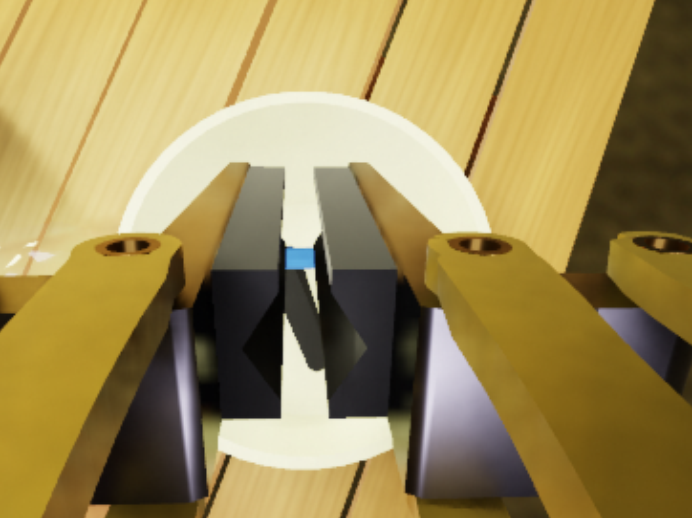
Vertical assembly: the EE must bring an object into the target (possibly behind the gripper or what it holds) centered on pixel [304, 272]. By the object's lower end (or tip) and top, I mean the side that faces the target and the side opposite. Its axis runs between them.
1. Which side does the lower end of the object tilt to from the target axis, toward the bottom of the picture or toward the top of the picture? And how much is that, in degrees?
0°
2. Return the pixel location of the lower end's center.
(299, 260)
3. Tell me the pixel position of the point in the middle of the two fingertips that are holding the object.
(299, 214)
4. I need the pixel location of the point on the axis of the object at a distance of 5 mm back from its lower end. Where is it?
(299, 255)
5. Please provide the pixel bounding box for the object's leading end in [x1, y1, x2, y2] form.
[282, 251, 317, 269]
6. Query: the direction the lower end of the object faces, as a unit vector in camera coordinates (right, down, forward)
[-0.04, 0.13, 0.99]
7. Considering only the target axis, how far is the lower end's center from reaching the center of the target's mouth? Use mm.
Unclear from nearly end-on: about 8 to 24 mm. A look from the side would help.
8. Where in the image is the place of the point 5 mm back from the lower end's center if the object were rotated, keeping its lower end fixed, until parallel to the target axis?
(299, 255)
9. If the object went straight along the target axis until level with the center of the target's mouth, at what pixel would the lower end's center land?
(301, 271)
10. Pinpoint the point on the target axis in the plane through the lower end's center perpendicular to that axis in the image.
(302, 262)
